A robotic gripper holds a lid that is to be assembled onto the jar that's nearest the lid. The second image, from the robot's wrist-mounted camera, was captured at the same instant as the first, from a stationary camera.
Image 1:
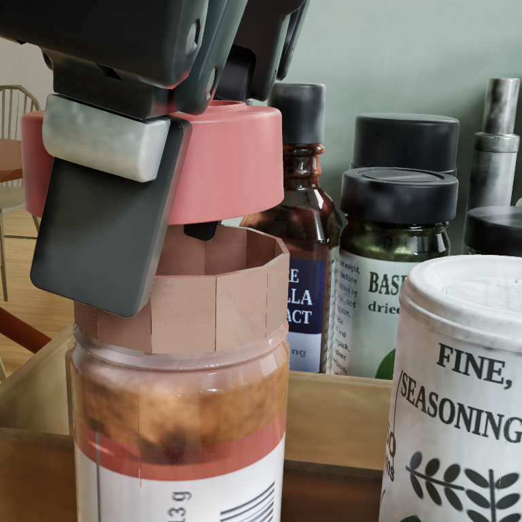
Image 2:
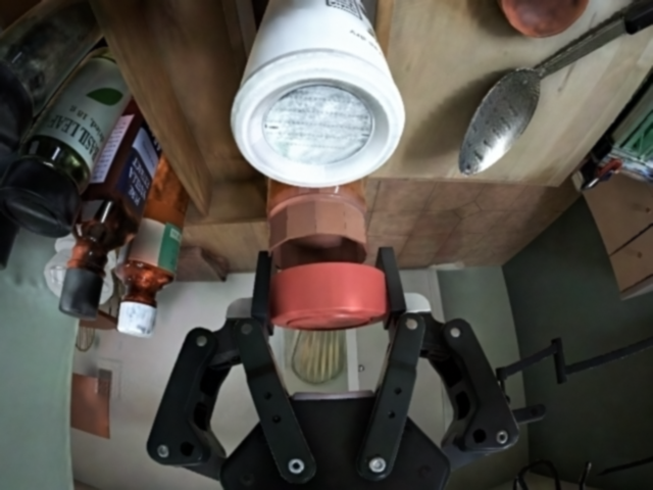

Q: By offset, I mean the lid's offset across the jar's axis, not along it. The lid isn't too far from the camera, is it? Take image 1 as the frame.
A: No, it isn't.

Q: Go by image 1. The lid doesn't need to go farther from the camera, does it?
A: Yes, it does.

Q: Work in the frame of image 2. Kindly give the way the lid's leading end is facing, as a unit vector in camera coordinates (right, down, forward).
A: [-0.04, -0.91, 0.41]

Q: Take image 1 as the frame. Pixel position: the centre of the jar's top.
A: (182, 245)

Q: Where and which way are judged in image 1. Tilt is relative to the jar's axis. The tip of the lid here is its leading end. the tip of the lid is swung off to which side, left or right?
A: right

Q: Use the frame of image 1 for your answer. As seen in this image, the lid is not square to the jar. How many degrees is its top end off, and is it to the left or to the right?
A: 2 degrees, to the left

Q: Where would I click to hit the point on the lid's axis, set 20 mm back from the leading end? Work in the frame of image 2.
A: (329, 323)

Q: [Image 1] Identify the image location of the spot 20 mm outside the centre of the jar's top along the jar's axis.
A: (181, 159)

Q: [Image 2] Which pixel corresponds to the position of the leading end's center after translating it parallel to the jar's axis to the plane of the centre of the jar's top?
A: (326, 260)

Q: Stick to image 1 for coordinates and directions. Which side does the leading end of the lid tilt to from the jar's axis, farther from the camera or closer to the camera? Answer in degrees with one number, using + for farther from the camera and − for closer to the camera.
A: -1

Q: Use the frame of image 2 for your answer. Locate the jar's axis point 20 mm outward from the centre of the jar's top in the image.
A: (320, 297)

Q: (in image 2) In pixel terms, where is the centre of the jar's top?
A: (318, 257)

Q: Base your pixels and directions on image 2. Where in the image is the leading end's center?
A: (327, 282)

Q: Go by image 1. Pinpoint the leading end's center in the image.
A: (157, 199)

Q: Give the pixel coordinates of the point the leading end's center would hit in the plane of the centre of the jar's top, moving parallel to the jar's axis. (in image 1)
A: (158, 248)

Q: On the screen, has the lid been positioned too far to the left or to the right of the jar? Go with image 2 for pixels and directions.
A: It has been positioned too far to the right.

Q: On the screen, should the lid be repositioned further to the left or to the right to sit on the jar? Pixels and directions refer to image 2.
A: It should be repositioned further to the left.

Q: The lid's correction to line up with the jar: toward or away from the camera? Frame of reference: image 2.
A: Toward

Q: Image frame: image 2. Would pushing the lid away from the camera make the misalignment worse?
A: Yes
